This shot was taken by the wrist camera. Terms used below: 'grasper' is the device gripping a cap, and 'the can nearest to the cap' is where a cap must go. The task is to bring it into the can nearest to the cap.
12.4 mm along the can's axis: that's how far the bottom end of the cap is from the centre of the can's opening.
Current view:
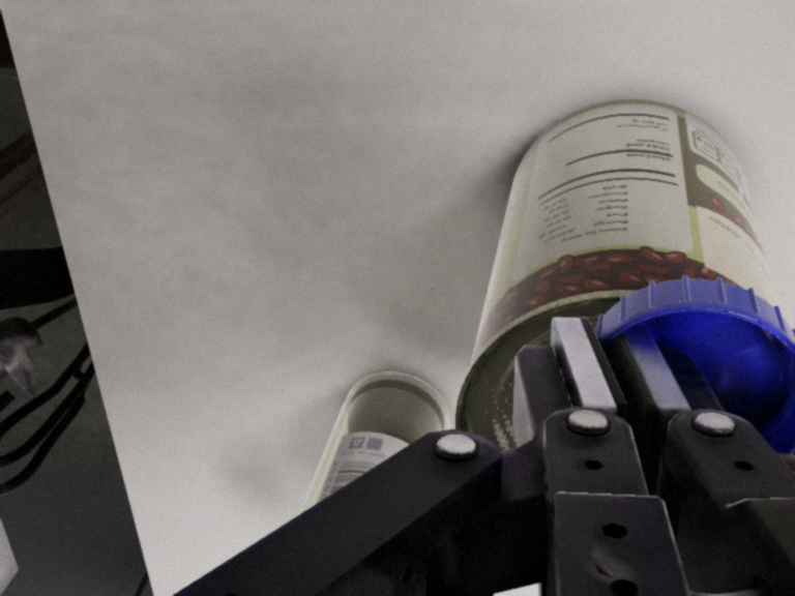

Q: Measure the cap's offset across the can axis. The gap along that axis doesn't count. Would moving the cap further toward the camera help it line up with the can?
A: No
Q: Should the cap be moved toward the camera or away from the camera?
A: away from the camera
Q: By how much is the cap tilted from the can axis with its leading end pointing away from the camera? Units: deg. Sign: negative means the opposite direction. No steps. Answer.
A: 2
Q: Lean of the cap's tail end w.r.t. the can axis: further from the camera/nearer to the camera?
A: nearer
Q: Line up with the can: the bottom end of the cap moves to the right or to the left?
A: left
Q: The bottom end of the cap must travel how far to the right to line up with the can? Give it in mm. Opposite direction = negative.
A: -12.8
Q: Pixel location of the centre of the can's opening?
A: [625, 441]
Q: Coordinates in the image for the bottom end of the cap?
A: [688, 365]
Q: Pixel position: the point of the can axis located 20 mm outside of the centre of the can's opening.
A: [625, 509]
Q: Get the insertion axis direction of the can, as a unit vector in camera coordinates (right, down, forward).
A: [0.21, -0.54, 0.81]
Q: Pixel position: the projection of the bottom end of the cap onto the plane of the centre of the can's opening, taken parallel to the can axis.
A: [685, 327]
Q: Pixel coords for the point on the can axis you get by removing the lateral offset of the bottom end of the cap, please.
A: [625, 481]
